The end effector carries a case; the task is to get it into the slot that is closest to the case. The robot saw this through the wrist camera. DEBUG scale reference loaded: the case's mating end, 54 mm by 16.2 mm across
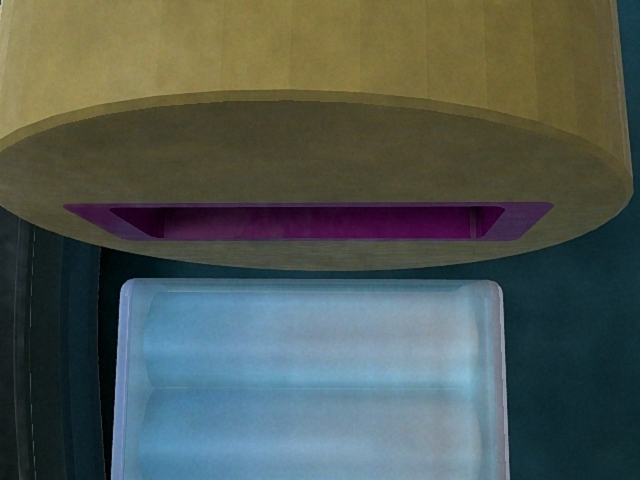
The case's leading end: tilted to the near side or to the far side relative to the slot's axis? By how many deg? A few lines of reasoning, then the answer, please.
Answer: Leading end at (312, 281)
20 mm back along its center line: (311, 417)
If it were straight, that would be at (309, 417)
The difference has a component of 0.6 px to the far side
At about 0.49 px/mm, that's 0.6 / 0.49 = 1.2 mm
Its rear end leans asin(1.2 / 20) = 3° that way, so its leading end points to the near side
So: Near side, 3°
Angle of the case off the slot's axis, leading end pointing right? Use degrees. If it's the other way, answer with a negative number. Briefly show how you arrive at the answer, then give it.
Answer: Leading end at (312, 281)
20 mm back along its center line: (311, 417)
If it were straight, that would be at (309, 417)
The difference has a component of 2.2 px right
At about 6.85 px/mm, that's 2.2 / 6.85 = 0.3 mm
Its rear end leans asin(0.3 / 20) = 1° that way, so its leading end points left
So: -1
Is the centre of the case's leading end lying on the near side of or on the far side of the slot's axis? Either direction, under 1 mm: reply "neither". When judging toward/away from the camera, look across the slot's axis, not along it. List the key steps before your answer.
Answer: Leading end at (312, 281), slot at (307, 224)
Gap along the axis ≈ 9.9 mm
Pushed straight in, it lands at (313, 217)
Its miss has a component of 6.5 px to the near side
Scale that way ≈ 1.52 px/mm
Offset = 6.5 / 1.52 = 4.3 mm
So: Near side
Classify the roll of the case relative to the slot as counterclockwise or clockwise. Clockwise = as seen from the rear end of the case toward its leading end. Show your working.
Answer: Across its leading end, its midline runs from (134, 280) to (489, 282)
Matched to the slot, that would run from (139, 281) to (492, 280)
So it's rolled about 5° clockwise
So: Clockwise
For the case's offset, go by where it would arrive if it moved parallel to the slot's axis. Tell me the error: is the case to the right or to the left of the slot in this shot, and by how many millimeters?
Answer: To the right, 0.9 millimeters
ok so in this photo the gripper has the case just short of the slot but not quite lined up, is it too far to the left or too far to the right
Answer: too far to the right
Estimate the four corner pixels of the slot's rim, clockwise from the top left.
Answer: (103, 207), (508, 206), (482, 238), (153, 238)
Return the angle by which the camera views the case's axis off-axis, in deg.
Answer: 85°
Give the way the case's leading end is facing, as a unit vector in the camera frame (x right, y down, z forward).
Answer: [0.00, -0.99, 0.15]
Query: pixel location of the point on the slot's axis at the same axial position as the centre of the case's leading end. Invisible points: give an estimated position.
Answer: (306, 285)
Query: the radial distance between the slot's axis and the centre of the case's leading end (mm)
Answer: 4.4 mm
